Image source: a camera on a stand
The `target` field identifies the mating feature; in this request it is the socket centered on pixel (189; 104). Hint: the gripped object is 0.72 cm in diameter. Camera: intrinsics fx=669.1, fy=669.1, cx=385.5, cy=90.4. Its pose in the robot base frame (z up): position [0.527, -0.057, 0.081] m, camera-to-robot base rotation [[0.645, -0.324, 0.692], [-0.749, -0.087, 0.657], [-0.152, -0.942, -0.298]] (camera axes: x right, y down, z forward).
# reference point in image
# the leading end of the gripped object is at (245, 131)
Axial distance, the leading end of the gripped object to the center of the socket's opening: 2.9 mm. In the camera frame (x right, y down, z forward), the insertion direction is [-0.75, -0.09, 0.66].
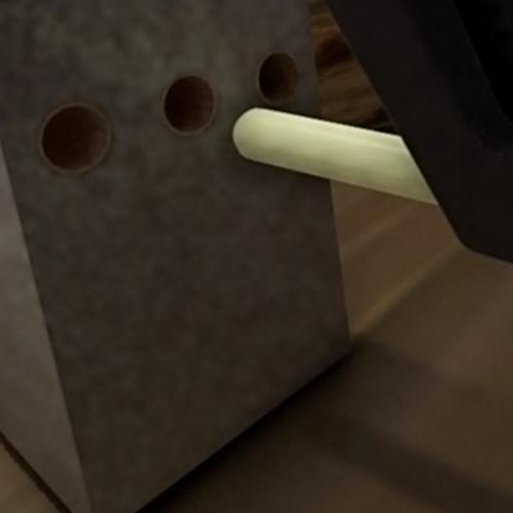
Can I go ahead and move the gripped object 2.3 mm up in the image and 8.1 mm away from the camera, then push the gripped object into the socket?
No. That move goes the wrong way. Tilt the gripped object's rear end 6° toward the camera, pivoting on its leading end. Shift the gripped object 2.3 mm up in the image and 8.1 mm toward the camera. Then guide it straight in.
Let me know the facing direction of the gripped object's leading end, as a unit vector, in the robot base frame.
[-0.09, 0.99, 0.07]
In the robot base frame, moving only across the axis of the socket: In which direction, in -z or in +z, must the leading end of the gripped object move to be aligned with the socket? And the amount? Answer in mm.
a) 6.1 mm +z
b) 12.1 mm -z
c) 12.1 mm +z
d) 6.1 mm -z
a
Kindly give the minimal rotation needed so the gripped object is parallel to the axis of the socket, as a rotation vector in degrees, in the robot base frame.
[-4, 0, -5]
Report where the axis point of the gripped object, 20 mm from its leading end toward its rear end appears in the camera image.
(353, 155)
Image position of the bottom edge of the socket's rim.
(183, 132)
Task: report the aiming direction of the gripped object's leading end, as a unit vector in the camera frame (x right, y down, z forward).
[-0.81, -0.12, 0.57]
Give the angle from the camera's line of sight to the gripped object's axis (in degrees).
44°
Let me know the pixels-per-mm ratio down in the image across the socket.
7.2
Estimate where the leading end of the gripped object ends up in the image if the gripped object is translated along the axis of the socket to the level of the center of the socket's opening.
(233, 129)
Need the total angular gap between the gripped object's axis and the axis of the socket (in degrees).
6°
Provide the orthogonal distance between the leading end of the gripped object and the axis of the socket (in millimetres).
8.5 mm
